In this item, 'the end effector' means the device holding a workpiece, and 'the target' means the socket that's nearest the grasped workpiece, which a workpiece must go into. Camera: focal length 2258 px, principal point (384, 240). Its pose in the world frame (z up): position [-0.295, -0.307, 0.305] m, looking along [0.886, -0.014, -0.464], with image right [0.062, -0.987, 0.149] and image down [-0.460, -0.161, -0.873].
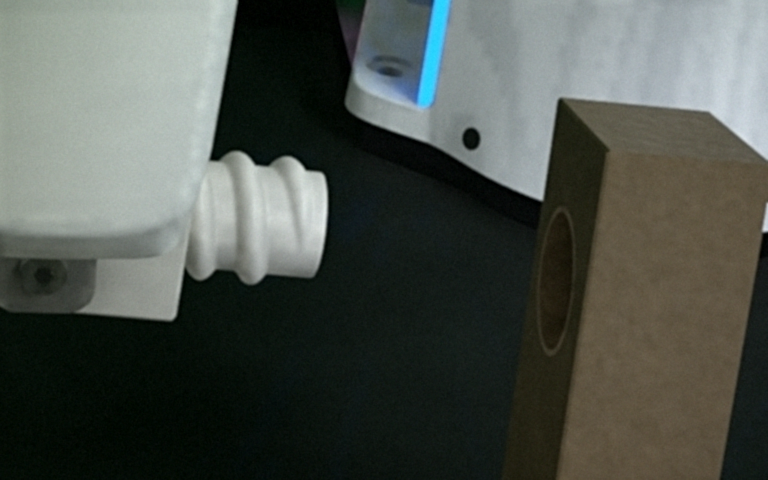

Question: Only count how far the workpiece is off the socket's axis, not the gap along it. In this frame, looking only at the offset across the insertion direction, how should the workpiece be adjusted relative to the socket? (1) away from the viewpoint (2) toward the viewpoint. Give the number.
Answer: 1
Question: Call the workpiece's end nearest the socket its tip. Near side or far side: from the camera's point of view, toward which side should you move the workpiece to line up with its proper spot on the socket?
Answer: Far side
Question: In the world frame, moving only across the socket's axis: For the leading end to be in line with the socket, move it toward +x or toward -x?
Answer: +x
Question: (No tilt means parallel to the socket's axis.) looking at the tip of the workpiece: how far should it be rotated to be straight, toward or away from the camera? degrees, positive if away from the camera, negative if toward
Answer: -3°
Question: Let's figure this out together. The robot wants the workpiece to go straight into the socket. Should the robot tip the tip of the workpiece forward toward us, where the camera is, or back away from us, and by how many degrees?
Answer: Forward toward us, 3 degrees.
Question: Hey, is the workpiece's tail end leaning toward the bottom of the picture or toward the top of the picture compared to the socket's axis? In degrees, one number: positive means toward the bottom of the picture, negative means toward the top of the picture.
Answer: -1
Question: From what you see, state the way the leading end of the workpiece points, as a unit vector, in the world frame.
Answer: [0.20, -0.98, -0.04]
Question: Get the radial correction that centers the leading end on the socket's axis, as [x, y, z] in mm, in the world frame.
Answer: [0.7, 0.1, -8.1]
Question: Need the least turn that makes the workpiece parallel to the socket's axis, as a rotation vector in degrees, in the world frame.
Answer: [-2, 0, -2]
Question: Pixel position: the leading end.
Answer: (316, 225)
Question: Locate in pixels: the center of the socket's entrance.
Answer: (555, 280)
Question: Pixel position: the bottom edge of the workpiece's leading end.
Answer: (311, 277)
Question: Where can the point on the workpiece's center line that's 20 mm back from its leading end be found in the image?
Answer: (210, 214)
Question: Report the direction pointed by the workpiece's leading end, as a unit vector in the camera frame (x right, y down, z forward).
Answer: [0.97, 0.09, 0.21]
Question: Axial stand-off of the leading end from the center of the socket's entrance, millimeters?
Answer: 48 mm
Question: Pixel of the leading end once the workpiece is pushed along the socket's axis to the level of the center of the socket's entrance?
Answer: (564, 246)
